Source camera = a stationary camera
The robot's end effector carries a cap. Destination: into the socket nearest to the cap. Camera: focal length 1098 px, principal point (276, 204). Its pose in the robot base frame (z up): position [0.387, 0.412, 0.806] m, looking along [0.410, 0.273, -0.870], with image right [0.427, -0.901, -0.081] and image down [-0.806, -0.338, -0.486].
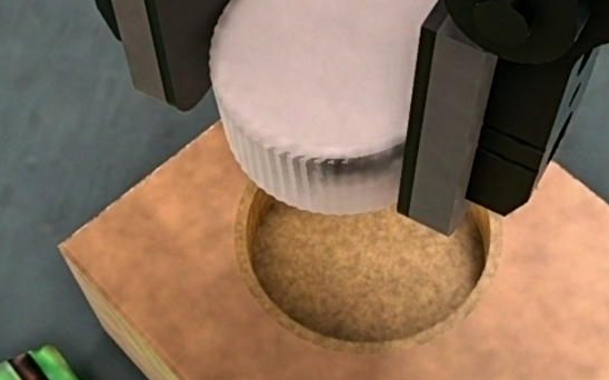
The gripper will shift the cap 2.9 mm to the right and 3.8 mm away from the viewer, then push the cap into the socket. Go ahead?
Not yet. That move goes the wrong way. Swing the cap's upper end 3 deg away from the viewer, pivoting on its bottom. Move the cap 2.9 mm to the right and 3.8 mm toward the viewer. Then push it straight in.

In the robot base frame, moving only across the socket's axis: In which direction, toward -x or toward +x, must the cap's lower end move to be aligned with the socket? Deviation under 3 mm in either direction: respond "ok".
ok

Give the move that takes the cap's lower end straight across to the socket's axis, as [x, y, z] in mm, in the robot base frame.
[-2.2, -4.2, 0.0]

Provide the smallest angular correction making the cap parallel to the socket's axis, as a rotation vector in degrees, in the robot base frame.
[-1, 3, 0]
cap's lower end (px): (342, 112)
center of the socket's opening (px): (367, 228)
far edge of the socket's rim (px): (362, 126)
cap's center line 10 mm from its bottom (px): (339, 72)
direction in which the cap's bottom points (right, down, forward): [0.09, 0.43, 0.90]
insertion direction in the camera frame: [0.08, 0.49, 0.87]
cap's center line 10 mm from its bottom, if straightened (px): (340, 68)
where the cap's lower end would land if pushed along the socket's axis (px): (347, 208)
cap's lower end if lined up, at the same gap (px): (365, 134)
